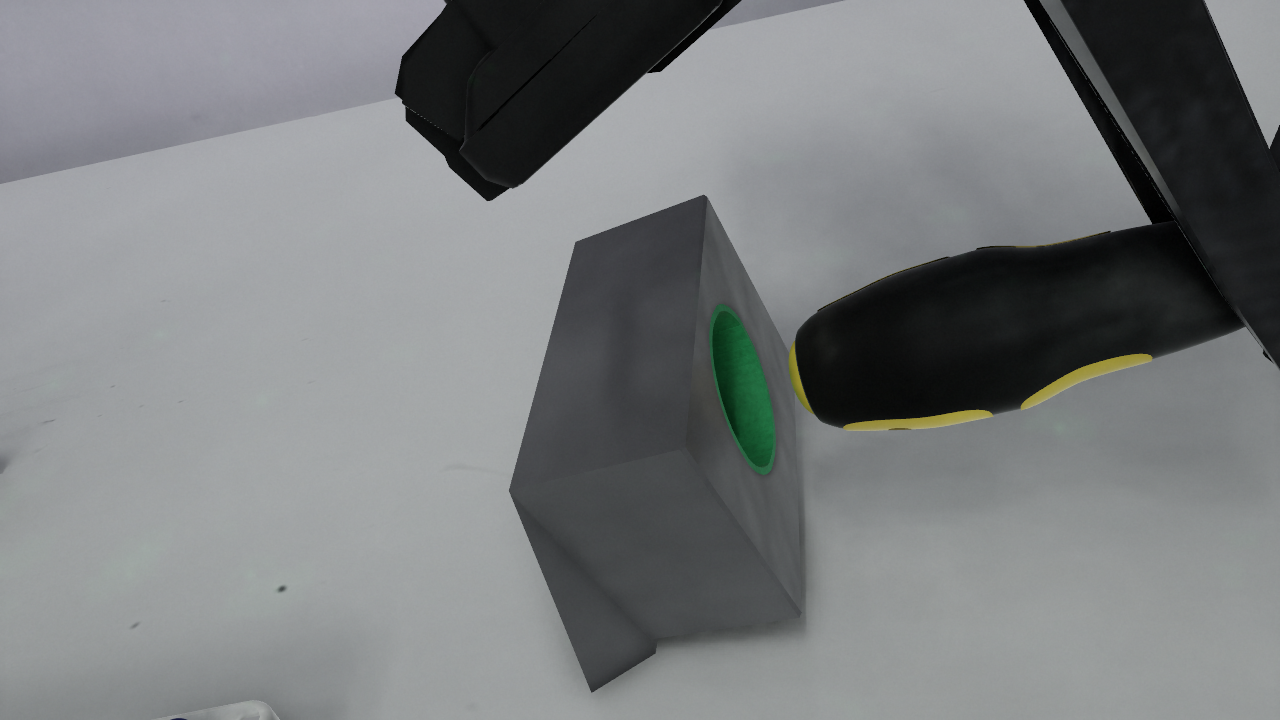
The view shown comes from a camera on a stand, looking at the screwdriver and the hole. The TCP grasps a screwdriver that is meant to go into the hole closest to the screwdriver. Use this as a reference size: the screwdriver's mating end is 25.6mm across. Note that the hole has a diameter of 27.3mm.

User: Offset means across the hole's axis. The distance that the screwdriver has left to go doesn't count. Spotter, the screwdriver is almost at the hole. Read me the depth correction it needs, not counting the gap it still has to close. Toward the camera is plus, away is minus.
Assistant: +2.5 mm
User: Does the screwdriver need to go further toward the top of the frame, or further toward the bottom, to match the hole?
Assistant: Further toward the top
